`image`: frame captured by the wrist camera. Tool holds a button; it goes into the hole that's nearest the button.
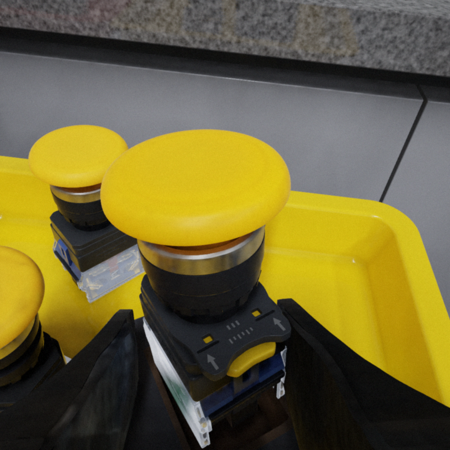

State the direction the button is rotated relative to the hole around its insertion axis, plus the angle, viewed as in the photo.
counterclockwise, 4°
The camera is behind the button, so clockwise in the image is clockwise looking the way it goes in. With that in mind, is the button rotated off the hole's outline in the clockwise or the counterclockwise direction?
It's rotated off in the counterclockwise direction.
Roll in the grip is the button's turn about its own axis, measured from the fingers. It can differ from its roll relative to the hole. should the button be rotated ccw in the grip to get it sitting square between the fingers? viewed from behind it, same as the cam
no
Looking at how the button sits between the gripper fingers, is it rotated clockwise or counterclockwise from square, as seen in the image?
Counterclockwise
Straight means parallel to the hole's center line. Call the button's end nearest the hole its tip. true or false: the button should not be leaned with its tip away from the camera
false
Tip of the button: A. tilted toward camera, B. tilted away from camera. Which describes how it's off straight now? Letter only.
A
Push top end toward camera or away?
toward
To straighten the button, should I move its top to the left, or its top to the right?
Top to the right
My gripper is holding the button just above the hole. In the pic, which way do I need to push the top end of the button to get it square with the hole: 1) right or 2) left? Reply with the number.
1
